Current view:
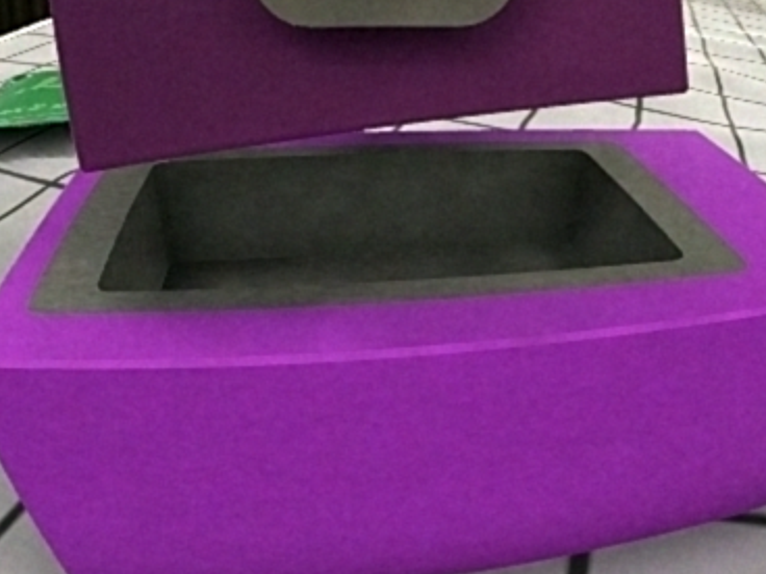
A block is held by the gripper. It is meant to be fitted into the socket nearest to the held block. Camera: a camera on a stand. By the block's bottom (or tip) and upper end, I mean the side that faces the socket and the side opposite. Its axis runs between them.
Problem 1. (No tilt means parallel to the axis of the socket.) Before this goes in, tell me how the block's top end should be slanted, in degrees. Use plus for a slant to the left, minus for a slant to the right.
-8°

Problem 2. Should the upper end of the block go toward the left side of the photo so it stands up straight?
No

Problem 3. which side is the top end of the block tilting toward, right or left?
left

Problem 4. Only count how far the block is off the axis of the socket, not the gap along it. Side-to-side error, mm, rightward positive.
-1 mm

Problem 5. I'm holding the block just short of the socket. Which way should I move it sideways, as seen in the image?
Right.

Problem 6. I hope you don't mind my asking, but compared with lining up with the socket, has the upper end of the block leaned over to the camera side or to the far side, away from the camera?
Far side

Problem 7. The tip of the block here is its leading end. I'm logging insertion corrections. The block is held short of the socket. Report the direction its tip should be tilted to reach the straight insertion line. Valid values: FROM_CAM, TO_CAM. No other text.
FROM_CAM
